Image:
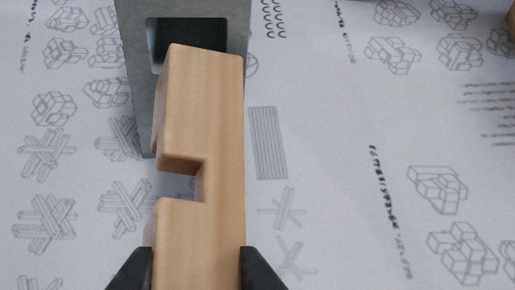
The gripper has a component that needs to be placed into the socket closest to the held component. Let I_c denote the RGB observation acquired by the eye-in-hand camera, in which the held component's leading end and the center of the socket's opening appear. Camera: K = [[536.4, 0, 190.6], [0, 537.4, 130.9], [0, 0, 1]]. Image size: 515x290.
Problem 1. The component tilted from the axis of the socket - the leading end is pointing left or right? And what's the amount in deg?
left, 1°
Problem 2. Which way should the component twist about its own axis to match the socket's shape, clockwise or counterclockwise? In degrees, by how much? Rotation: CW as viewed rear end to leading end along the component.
counterclockwise, 16°
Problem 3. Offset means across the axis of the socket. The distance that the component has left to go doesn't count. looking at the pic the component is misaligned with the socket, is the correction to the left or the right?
to the left
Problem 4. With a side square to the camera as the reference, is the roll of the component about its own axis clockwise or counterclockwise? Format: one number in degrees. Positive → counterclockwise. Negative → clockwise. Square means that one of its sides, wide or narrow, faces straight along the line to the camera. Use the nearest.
-13
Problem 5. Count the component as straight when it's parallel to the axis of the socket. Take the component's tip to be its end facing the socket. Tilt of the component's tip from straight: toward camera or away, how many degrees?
Toward, 5°
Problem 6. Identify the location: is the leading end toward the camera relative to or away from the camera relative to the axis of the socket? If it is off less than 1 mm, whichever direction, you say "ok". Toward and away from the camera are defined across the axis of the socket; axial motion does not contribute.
away
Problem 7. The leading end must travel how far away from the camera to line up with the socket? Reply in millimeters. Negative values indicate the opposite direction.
-3.9
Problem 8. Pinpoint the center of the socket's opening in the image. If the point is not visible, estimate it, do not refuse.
(187, 47)
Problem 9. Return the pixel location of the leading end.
(197, 70)
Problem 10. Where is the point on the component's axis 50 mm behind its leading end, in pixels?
(190, 260)
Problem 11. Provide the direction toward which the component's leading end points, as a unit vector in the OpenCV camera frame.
[0.04, -0.85, 0.52]
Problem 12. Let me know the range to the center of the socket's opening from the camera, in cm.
13.9 cm
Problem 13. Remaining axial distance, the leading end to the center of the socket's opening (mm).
4.0 mm
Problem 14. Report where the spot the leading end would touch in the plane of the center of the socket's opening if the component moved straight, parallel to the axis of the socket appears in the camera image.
(198, 58)
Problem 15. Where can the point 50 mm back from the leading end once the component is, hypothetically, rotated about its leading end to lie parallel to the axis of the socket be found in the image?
(189, 252)
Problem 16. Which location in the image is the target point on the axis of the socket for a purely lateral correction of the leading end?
(186, 59)
